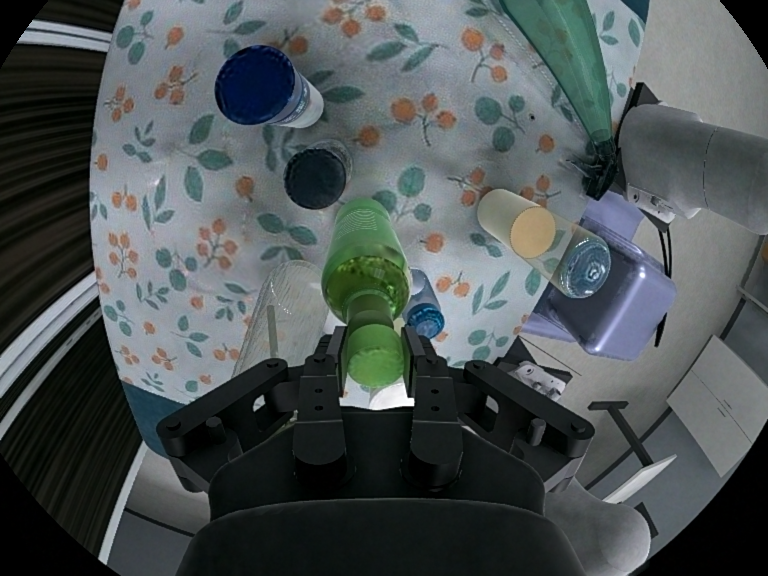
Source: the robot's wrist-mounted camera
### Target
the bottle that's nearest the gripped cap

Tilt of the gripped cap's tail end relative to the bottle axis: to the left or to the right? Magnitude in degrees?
1° left

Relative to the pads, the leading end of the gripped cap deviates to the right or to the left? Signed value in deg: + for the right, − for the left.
-2

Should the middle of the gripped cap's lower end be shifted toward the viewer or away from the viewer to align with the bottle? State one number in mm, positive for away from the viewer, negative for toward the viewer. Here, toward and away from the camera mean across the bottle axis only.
-4.7

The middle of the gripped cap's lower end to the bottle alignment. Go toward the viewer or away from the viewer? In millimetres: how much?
4.7 mm toward

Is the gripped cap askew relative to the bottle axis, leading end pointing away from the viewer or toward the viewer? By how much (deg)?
1° toward

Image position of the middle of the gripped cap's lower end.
[374, 345]

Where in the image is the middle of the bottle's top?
[370, 330]

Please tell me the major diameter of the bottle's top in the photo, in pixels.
48

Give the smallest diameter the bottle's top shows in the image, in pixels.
38

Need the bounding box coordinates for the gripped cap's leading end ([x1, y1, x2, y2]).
[347, 324, 401, 365]

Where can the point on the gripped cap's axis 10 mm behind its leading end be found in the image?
[375, 358]

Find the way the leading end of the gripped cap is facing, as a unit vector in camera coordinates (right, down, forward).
[-0.06, -0.50, 0.87]

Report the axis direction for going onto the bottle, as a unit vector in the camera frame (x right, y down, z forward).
[-0.08, -0.48, 0.87]

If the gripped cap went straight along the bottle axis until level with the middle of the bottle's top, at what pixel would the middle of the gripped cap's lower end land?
[373, 336]
